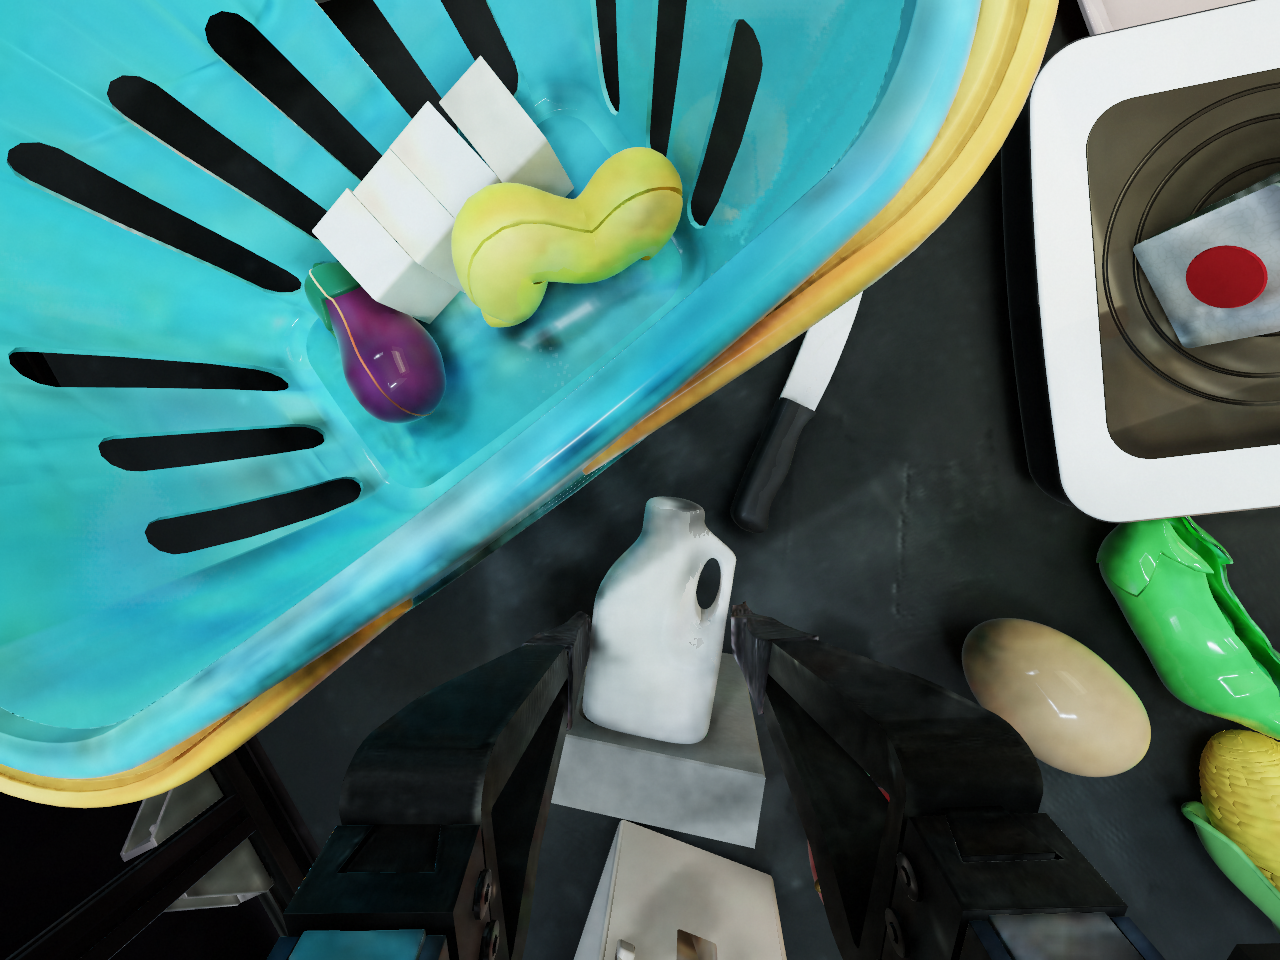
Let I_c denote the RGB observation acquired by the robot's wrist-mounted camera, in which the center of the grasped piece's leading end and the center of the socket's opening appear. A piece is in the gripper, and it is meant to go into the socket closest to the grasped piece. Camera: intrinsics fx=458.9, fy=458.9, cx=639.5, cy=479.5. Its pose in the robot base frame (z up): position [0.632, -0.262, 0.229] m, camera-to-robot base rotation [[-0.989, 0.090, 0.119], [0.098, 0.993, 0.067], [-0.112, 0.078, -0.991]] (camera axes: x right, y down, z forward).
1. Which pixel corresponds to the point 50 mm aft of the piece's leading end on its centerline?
[666, 568]
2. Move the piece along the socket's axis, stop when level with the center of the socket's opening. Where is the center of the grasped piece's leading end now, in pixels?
[645, 712]
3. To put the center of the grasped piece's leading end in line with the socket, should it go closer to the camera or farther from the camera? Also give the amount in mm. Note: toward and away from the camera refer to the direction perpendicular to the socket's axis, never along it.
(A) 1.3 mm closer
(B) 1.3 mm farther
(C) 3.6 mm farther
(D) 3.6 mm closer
C
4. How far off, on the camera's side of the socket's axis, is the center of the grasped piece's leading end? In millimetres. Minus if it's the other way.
3.6
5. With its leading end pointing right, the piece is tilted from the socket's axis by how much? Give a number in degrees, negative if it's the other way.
-1
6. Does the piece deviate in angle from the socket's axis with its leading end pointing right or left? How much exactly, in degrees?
Left, 1 degree
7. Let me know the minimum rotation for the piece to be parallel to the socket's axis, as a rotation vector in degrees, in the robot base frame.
[5, -1, 1]
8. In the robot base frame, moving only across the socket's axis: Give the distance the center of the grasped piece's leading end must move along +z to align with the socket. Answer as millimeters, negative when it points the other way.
-3.6
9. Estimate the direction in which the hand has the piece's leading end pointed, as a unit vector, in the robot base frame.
[0.23, 0.97, -0.09]
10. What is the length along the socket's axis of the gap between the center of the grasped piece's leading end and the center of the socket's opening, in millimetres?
1.2 mm
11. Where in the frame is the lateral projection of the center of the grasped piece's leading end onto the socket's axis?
[645, 702]
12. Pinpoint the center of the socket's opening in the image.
[645, 705]
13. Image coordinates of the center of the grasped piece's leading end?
[646, 708]
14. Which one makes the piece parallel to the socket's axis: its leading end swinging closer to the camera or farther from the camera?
Closer
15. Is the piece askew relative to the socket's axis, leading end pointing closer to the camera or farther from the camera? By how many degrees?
Farther, 5 degrees
